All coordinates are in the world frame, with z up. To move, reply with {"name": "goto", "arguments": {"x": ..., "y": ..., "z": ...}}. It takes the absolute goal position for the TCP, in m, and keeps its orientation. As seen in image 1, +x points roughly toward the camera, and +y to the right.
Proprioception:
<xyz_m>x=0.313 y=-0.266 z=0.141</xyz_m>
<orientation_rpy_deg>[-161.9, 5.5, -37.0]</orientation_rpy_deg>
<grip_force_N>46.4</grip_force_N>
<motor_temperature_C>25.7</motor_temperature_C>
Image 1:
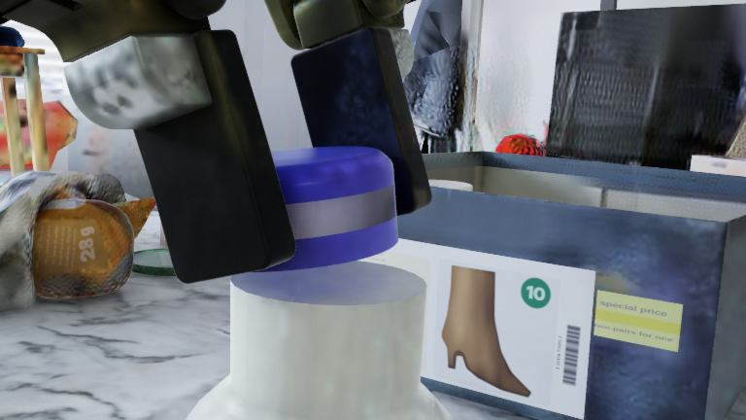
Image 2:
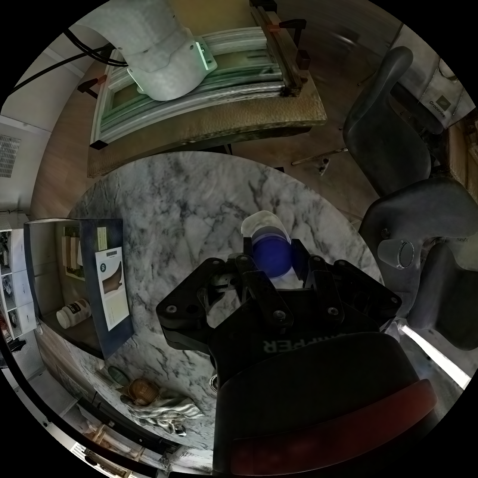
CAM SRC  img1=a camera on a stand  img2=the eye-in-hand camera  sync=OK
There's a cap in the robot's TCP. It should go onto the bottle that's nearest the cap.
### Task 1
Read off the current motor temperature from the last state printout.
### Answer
25.7 C
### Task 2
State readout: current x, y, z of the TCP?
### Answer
x=0.313 y=-0.266 z=0.141
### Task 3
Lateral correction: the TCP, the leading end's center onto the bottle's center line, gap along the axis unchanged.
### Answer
{"name": "goto", "arguments": {"x": 0.317, "y": -0.260, "z": 0.141}}
